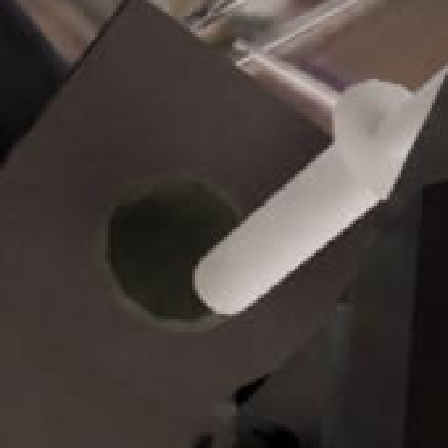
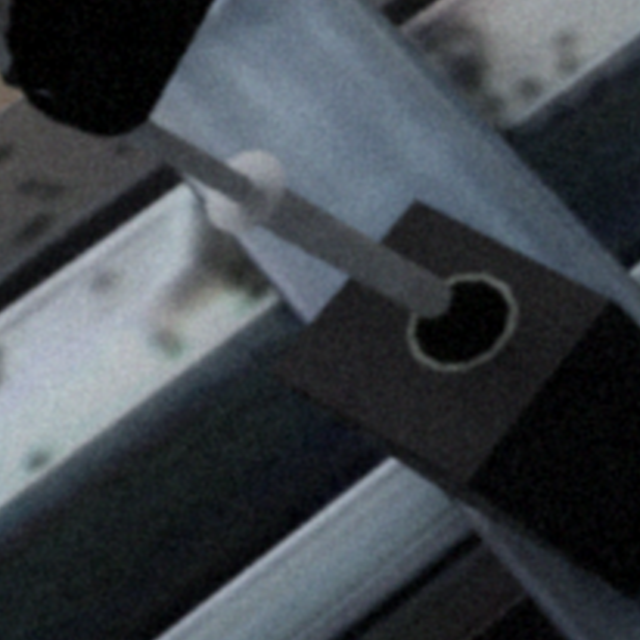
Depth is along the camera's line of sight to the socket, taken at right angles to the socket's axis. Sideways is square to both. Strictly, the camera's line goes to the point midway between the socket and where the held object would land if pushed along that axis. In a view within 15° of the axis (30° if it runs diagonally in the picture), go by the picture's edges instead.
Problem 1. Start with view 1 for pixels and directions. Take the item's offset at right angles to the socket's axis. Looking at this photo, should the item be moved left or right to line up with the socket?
It should be moved left.
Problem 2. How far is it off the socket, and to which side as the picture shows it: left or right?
3.3 mm to the right
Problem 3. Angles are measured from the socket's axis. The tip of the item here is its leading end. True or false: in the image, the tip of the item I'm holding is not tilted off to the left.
False
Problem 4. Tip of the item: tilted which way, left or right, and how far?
6° to the left
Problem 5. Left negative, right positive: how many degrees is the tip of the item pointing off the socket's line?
-6°
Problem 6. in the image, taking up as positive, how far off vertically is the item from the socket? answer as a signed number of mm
-2.5 mm
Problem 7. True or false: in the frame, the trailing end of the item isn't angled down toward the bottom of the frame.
True
